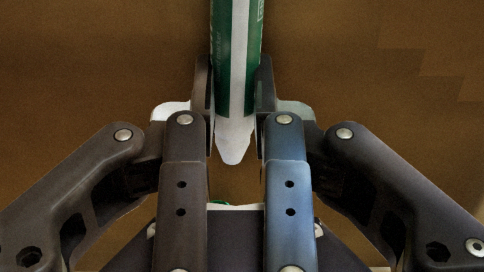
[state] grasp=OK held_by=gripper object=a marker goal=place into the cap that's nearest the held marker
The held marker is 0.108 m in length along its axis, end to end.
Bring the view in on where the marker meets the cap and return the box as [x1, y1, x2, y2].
[100, 22, 350, 272]
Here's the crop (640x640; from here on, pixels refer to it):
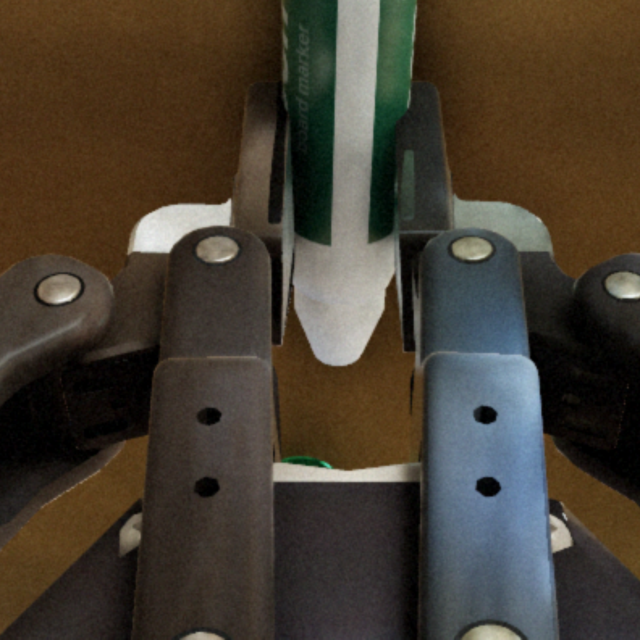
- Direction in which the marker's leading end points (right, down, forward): [-0.04, 0.77, 0.64]
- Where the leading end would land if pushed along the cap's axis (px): (334, 497)
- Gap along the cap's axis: 3.60 cm
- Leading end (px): (337, 349)

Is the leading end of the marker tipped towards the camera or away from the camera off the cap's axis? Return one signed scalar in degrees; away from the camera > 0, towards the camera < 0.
1
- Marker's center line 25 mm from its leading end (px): (341, 228)
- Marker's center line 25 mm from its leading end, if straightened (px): (340, 226)
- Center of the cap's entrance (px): (299, 487)
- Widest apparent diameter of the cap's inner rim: 80 px
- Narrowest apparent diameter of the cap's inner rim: 59 px

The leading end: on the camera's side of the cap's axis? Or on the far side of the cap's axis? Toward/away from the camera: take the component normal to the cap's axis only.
Camera's side
